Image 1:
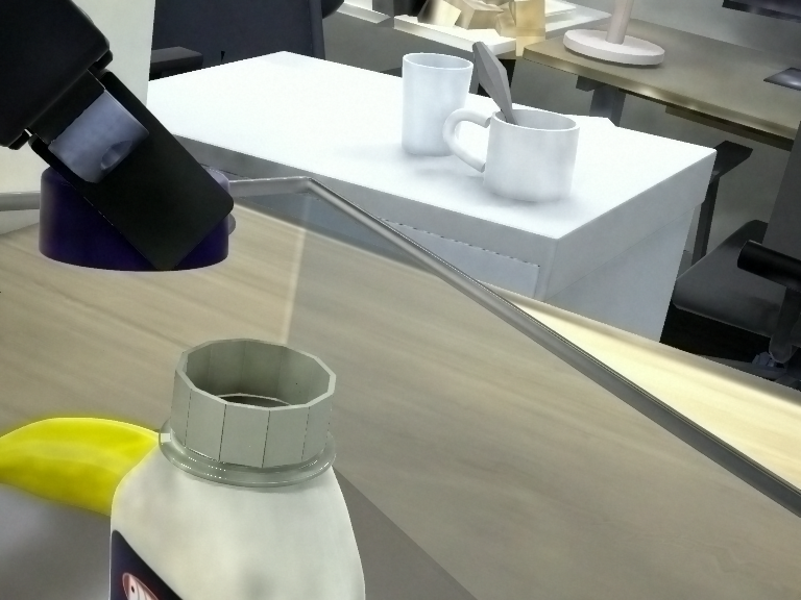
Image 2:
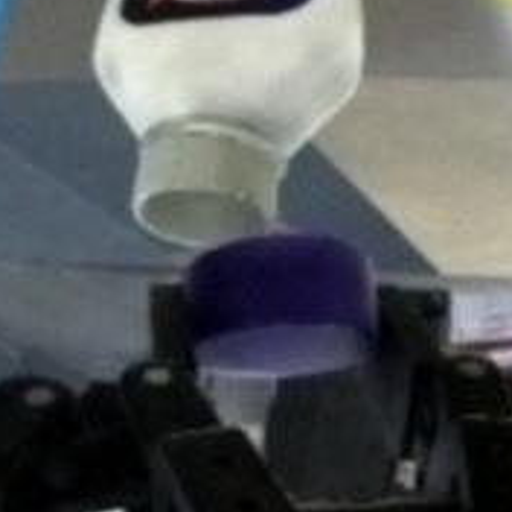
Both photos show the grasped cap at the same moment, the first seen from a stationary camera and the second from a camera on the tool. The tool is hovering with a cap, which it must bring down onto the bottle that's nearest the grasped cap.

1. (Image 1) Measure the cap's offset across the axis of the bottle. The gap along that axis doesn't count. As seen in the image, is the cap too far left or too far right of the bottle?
Too far left

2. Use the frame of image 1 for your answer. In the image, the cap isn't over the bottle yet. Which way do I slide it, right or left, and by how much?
Right, 30.0 mm

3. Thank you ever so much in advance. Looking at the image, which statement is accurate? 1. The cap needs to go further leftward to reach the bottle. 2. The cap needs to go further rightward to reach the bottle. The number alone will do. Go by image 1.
2

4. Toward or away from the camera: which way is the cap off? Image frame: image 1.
Away from the camera

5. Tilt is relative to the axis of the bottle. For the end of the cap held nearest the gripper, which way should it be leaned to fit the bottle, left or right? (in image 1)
right

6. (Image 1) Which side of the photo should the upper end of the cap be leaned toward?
The right.

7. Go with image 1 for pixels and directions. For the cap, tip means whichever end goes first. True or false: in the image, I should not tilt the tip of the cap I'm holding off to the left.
False

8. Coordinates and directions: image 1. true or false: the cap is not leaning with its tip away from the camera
true

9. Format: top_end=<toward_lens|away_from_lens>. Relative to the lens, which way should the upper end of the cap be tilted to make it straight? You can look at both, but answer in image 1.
top_end=toward_lens

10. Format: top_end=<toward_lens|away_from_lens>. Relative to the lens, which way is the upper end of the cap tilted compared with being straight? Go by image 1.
top_end=away_from_lens
